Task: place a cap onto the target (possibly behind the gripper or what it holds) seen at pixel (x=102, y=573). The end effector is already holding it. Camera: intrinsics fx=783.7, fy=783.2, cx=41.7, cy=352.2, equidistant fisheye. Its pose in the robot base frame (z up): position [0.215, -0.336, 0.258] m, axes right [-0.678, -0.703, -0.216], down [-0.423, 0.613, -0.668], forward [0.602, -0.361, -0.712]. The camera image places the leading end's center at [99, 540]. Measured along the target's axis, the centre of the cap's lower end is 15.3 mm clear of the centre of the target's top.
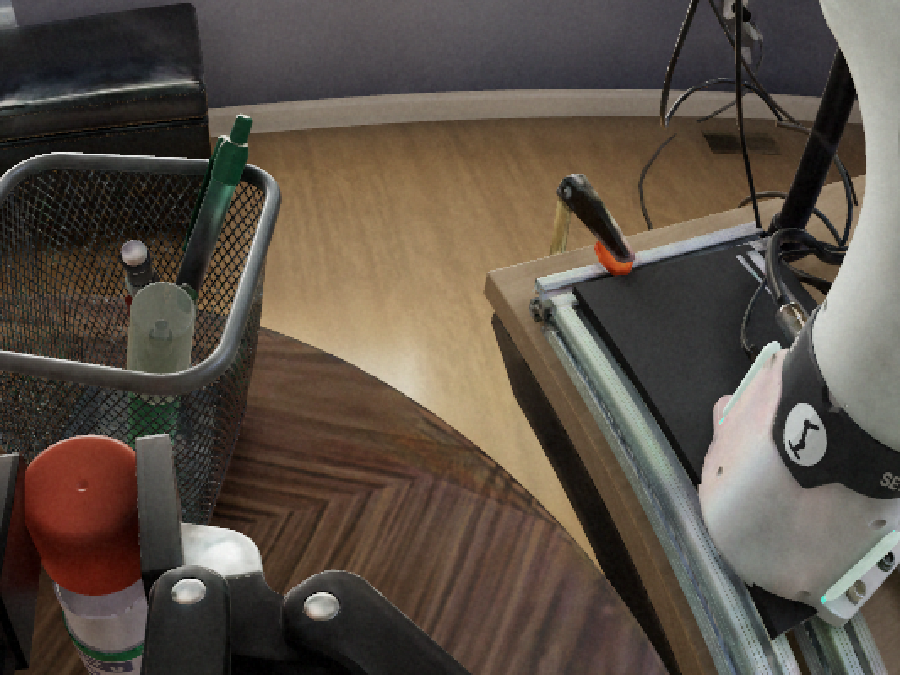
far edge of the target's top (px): [88, 532]
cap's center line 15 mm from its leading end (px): [87, 503]
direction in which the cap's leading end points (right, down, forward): [0.21, 0.68, 0.70]
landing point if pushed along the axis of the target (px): [110, 572]
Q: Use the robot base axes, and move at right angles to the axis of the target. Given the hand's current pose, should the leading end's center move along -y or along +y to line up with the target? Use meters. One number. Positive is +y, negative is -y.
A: +0.001
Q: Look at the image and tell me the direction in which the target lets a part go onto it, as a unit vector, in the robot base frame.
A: [0.00, 0.00, -1.00]
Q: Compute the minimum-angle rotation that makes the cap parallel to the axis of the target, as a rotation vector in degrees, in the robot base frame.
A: [-1, 0, 0]
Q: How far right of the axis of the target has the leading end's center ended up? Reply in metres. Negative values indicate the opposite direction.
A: +0.002
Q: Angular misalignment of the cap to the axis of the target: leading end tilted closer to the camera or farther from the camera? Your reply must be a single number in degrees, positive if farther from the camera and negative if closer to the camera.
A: -1
